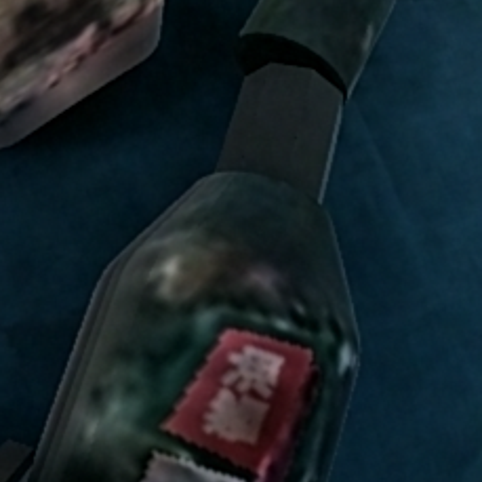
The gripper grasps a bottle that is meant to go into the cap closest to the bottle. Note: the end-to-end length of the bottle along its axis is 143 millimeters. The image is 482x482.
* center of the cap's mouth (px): [289, 74]
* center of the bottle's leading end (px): [294, 96]
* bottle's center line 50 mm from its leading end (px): [231, 309]
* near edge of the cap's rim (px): [302, 49]
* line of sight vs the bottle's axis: 53°
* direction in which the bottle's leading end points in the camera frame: [0.32, -0.92, 0.21]
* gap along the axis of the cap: 5 mm
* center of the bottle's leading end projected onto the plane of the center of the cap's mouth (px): [303, 78]
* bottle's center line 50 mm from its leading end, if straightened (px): [183, 299]
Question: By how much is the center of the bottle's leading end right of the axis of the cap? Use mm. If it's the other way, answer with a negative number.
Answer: 3
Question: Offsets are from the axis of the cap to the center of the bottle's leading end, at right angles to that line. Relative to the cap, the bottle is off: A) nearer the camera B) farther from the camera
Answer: A
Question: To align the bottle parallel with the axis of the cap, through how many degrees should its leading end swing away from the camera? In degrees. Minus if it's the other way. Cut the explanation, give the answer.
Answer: -10
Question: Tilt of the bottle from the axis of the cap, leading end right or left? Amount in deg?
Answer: left, 10°
